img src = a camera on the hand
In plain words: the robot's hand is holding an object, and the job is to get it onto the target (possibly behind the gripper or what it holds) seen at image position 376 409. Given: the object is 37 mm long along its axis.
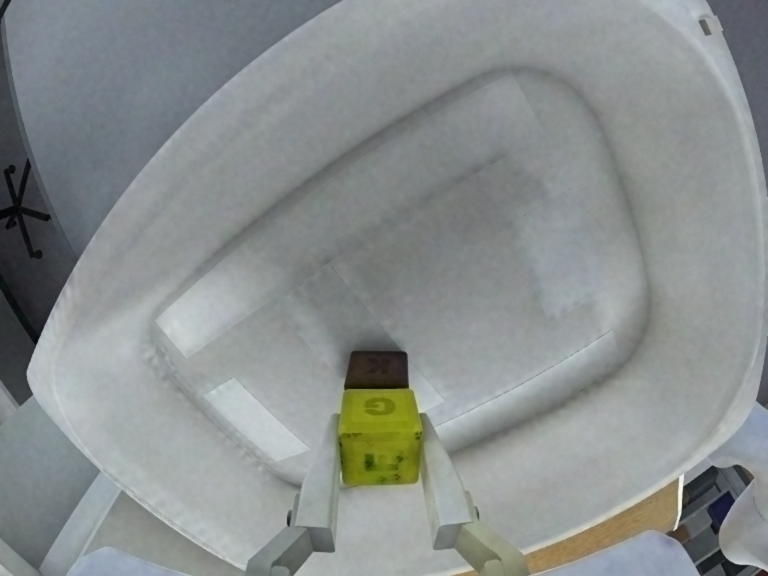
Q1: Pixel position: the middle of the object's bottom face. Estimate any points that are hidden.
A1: (378, 415)
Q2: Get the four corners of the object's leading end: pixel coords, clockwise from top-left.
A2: (343, 387), (413, 386), (410, 439), (346, 441)
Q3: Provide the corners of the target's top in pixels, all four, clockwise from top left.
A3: (344, 386), (408, 387), (405, 430), (348, 428)
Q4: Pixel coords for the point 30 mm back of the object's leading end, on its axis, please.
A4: (380, 452)
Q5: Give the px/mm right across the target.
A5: 1.7
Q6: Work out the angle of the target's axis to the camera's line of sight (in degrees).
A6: 44.5°
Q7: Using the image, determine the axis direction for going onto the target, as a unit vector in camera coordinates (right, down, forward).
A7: [0.03, -0.40, 0.92]
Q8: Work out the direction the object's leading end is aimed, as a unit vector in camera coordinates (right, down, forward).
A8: [-0.04, -0.24, 0.97]
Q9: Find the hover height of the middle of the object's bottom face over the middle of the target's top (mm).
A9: 12.6 mm
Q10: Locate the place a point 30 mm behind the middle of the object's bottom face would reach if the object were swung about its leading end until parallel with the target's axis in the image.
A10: (375, 459)
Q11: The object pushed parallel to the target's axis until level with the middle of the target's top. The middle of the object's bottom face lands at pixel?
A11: (379, 400)
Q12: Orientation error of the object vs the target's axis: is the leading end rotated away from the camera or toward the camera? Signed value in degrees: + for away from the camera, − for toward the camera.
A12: +10.3
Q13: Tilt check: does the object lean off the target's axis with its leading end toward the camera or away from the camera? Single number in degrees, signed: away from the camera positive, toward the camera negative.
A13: +10.3
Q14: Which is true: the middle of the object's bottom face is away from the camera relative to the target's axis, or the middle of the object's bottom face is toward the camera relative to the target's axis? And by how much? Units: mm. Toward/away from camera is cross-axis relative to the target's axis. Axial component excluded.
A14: toward, 7.8 mm
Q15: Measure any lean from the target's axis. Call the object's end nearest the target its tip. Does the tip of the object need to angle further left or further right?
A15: Further right
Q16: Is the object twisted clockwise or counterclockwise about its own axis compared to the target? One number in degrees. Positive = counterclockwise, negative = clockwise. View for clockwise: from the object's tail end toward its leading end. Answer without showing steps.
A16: -0.8
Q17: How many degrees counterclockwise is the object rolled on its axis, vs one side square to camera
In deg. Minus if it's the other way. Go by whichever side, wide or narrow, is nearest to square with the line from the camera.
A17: -2.1
